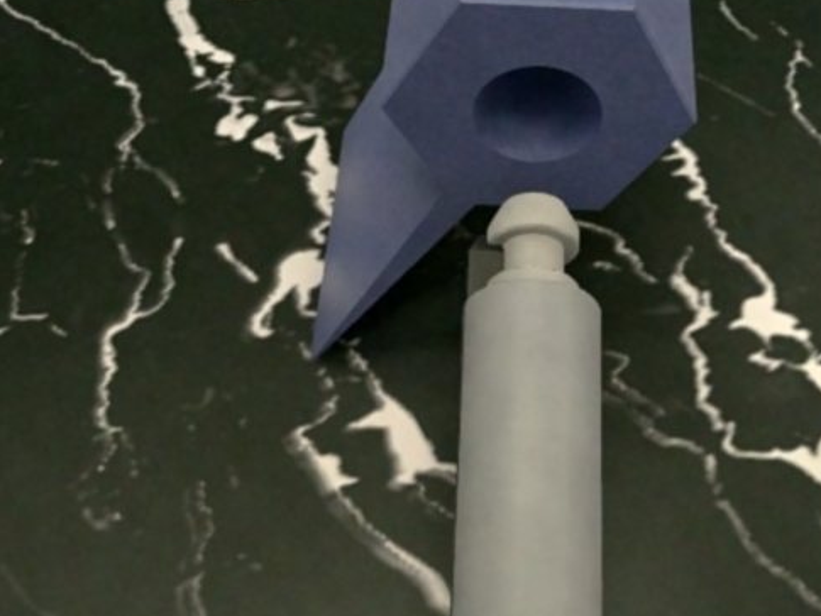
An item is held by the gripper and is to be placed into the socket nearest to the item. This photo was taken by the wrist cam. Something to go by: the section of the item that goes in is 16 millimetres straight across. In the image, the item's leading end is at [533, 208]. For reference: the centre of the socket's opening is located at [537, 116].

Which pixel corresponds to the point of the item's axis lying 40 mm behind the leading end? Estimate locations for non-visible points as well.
[527, 523]

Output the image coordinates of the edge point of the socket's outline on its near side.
[538, 65]

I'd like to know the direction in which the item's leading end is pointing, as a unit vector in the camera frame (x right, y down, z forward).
[0.04, -0.92, 0.39]

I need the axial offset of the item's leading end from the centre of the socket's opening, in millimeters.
15 mm

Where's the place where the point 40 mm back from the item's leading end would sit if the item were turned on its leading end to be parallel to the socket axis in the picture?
[523, 499]

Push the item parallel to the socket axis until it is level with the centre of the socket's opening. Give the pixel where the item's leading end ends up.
[536, 117]

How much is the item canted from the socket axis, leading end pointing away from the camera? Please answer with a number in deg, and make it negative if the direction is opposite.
-9
